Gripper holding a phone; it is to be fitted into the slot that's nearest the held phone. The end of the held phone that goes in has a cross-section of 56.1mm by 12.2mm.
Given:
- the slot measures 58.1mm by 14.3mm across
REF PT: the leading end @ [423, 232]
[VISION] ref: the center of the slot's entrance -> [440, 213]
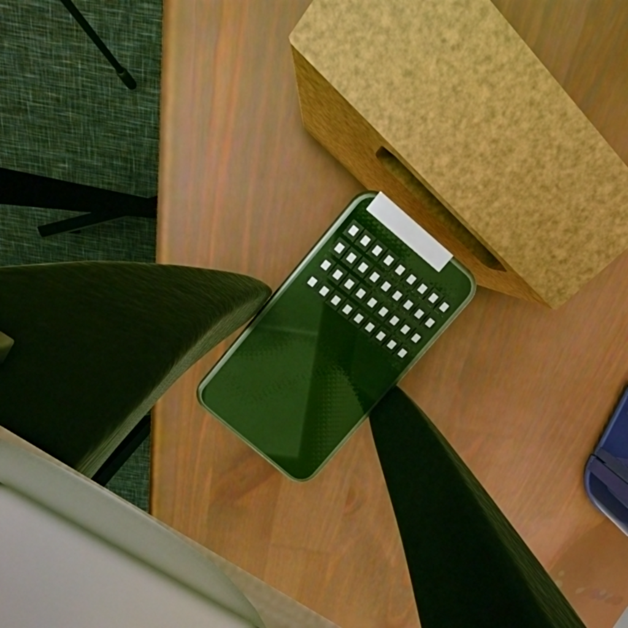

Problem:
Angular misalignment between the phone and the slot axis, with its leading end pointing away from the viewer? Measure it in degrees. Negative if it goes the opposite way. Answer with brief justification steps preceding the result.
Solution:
Leading end at [423, 232]
50 mm back along its center line: [335, 340]
If it were straight, that would be at [329, 333]
The difference has a component of 1.5 px toward the viewer
At about 0.6 px/mm, that's 1.5 / 0.6 = 2.5 mm
Its tail end leans asin(2.5 / 50) = 3° that way, so its leading end points away from the viewer
Answer: 3
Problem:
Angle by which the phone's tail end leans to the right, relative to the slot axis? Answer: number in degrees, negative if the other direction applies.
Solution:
4
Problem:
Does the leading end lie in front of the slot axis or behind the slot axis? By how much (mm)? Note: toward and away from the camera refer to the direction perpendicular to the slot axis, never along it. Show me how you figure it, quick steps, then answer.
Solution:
Leading end at [423, 232], slot at [440, 213]
Gap along the axis ≈ 7.0 mm
Pushed straight in, it lands at [438, 216]
Its miss has a component of 4.1 px away from the viewer
Scale that way ≈ 0.92 px/mm
Offset = 4.1 / 0.92 = 4.5 mm
Answer: Behind, 4.5 mm
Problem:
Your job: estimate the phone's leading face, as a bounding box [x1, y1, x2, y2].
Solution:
[371, 187, 475, 274]
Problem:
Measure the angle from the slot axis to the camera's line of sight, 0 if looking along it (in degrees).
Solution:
74°
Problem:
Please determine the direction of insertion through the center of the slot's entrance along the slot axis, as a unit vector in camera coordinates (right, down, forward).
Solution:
[0.65, -0.73, -0.22]
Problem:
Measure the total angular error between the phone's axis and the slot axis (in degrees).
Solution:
5°
